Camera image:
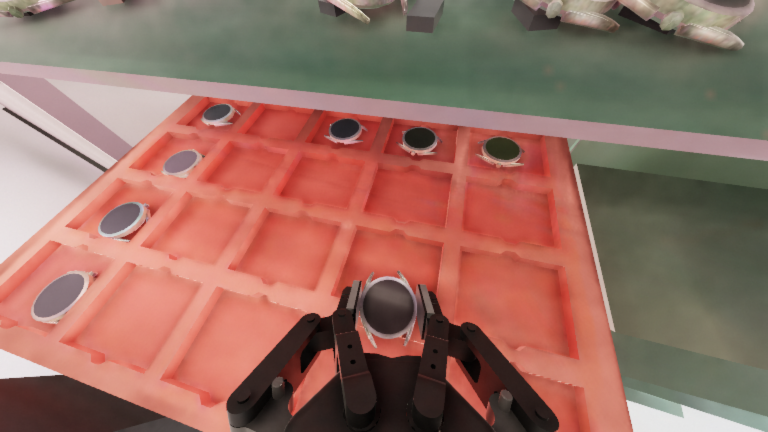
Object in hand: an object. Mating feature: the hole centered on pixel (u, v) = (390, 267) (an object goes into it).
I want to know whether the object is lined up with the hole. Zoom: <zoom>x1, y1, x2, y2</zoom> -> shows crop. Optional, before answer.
<zoom>240, 102, 570, 432</zoom>
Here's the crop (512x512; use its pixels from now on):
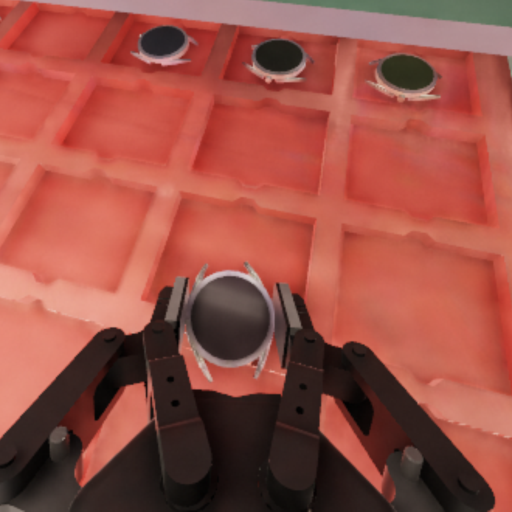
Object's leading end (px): (229, 318)
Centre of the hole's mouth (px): (232, 257)
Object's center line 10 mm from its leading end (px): (230, 316)
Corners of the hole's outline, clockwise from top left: (180, 184), (318, 211), (300, 351), (136, 307)
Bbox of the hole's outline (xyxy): [136, 184, 318, 351]
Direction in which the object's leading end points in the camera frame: [-0.05, 0.45, 0.89]
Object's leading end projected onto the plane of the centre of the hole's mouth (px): (229, 319)
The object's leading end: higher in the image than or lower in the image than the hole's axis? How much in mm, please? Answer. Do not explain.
Lower, 35.1 mm
